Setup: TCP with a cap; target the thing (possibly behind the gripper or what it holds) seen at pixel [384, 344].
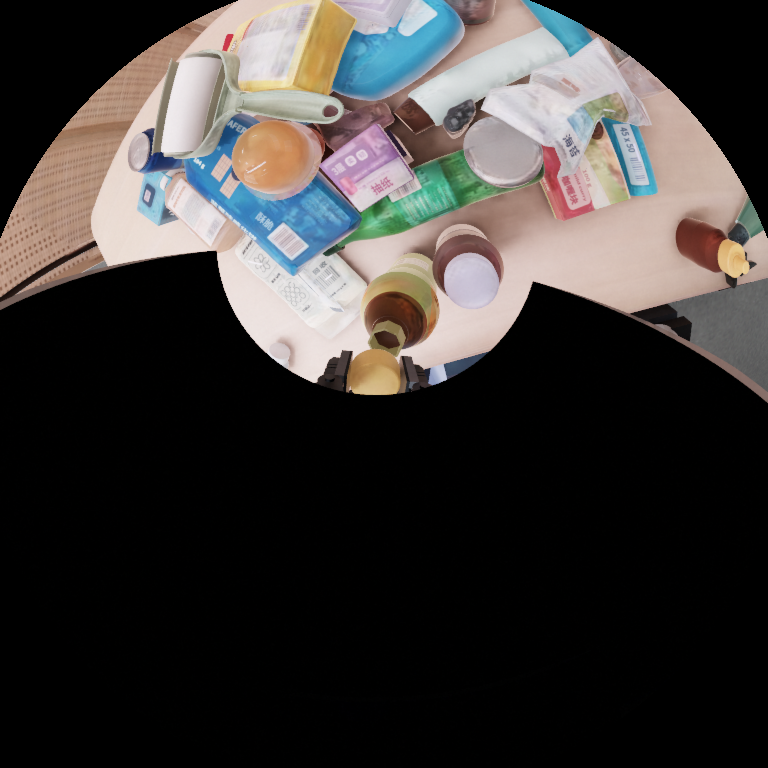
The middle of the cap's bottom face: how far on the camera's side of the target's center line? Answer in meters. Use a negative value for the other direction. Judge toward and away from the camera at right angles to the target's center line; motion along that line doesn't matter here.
-0.0016

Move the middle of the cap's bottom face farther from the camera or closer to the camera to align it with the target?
Closer

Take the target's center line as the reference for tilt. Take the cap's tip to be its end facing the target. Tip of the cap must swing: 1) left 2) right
2
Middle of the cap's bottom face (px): (375, 368)
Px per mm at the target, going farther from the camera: 1.2
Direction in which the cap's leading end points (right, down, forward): [-0.01, -0.63, 0.78]
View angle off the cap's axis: 36°
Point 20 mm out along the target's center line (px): (378, 359)
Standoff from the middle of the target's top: 0.0278 m
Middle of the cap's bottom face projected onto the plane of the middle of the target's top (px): (384, 346)
